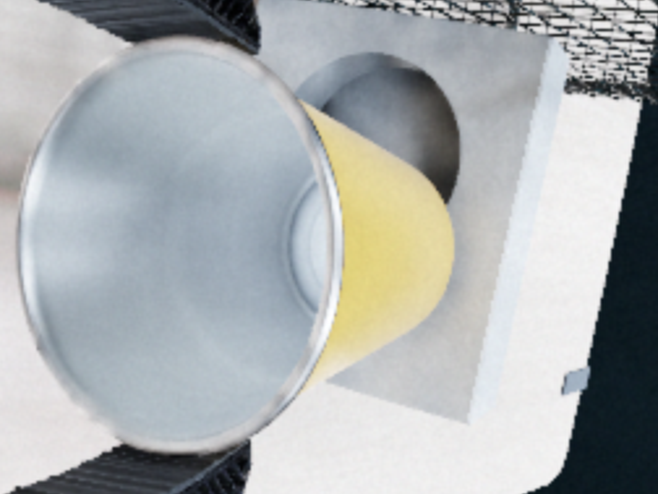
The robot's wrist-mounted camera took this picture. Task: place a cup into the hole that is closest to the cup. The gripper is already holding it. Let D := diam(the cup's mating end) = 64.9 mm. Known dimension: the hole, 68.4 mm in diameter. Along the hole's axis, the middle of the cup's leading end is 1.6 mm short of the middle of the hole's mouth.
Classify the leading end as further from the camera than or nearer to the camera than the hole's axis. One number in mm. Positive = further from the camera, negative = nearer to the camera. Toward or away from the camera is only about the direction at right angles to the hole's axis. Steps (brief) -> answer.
Leading end at (367, 247), hole at (361, 154)
Gap along the axis ≈ 1.6 mm
Pushed straight in, it lands at (368, 247)
Its miss has a component of 20.3 px nearer to the camera
Scale that way ≈ 2.8 px/mm
Offset = 20.3 / 2.8 = 7.3 mm
Answer: -7.3
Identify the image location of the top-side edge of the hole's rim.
(377, 52)
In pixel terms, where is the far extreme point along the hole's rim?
(272, 144)
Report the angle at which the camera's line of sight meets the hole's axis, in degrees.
24
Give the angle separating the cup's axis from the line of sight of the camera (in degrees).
23
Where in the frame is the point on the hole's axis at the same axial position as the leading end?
(359, 154)
